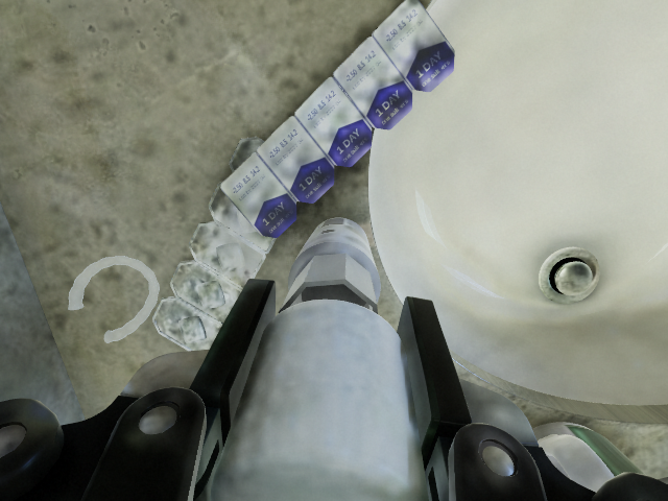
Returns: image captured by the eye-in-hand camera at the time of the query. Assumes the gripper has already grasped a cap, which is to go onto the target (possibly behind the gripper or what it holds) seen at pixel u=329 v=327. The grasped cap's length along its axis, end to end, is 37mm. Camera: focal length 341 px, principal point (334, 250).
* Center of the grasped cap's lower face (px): (332, 353)
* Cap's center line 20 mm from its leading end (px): (324, 427)
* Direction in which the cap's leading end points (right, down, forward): [0.08, -0.45, 0.89]
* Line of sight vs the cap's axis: 44 degrees
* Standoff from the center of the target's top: 13.4 mm
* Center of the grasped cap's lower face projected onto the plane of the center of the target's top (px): (334, 329)
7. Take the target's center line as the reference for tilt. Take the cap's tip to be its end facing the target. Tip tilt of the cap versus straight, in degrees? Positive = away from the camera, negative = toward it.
-15°
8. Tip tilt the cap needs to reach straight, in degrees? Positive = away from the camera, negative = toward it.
+15°
